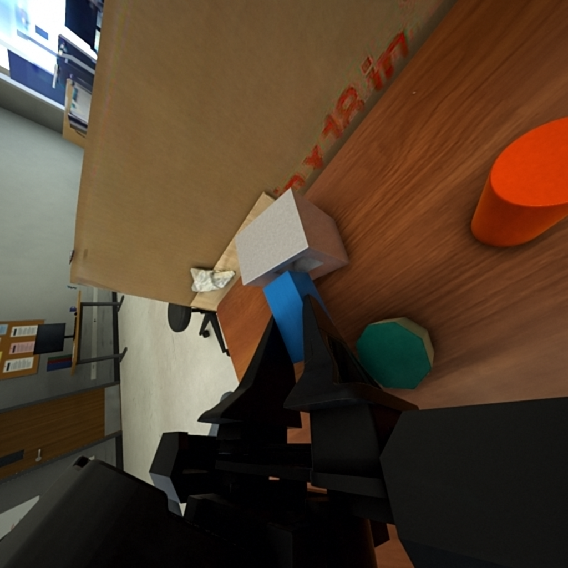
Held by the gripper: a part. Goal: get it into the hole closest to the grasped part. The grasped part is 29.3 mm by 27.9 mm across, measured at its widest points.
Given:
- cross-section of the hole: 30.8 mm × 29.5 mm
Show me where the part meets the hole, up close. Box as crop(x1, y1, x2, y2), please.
crop(210, 210, 370, 370)
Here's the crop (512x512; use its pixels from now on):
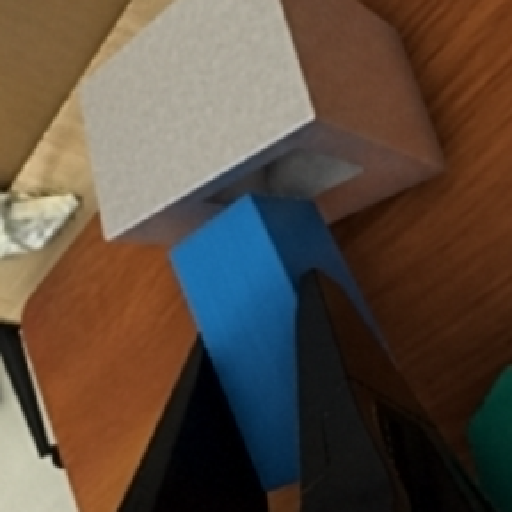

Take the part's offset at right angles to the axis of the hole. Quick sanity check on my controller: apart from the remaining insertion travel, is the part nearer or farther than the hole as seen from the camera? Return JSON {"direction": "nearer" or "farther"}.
{"direction": "farther"}

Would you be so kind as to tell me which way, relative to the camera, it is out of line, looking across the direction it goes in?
Away from the camera

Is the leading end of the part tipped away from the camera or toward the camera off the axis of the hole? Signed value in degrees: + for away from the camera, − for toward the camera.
1

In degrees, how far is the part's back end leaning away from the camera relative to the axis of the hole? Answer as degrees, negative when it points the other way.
-1

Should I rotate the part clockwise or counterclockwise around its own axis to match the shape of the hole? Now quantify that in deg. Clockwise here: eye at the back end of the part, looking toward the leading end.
Counterclockwise, 2 degrees
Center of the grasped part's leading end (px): (242, 224)
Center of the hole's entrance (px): (286, 185)
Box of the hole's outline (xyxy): [200, 146, 368, 214]
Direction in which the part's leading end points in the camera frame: [-0.39, -0.87, 0.30]
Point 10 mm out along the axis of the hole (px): (296, 223)
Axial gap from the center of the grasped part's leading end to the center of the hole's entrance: 5.0 mm
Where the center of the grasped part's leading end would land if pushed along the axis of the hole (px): (237, 206)
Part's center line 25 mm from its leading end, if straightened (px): (266, 320)
